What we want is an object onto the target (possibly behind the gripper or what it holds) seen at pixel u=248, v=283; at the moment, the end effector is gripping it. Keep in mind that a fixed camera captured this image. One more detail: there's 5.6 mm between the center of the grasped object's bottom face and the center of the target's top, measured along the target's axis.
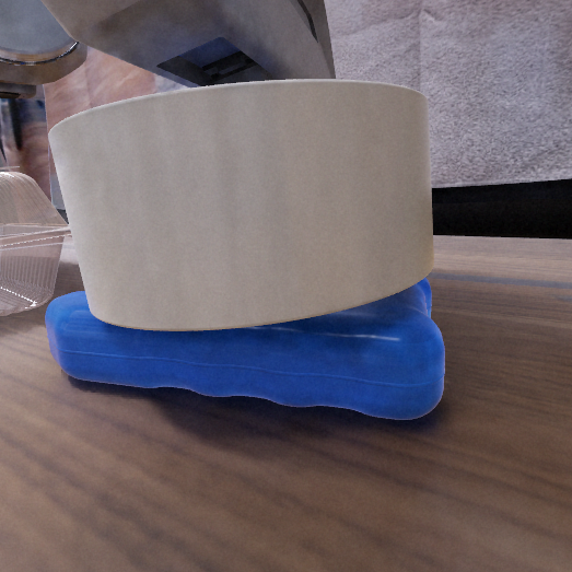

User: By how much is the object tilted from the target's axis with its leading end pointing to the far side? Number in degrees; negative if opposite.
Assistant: 0.4

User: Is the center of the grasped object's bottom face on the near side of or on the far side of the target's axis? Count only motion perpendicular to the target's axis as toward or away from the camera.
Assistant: Near side

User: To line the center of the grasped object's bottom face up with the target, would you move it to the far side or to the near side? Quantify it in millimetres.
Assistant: 6 mm to the far side

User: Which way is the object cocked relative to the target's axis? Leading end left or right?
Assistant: Right

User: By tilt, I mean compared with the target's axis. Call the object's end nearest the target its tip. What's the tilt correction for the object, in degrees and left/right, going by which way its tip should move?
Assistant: 4.5° left

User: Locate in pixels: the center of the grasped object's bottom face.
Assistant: (267, 270)

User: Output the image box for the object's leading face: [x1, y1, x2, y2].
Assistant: [91, 242, 433, 331]

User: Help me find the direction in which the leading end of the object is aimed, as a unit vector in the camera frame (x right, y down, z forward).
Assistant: [0.11, 0.97, 0.21]

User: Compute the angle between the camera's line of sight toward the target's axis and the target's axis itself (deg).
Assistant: 77.0

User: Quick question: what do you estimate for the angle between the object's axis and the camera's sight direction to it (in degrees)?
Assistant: 78.3

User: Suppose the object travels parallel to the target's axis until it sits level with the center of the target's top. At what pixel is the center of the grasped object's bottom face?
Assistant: (268, 285)
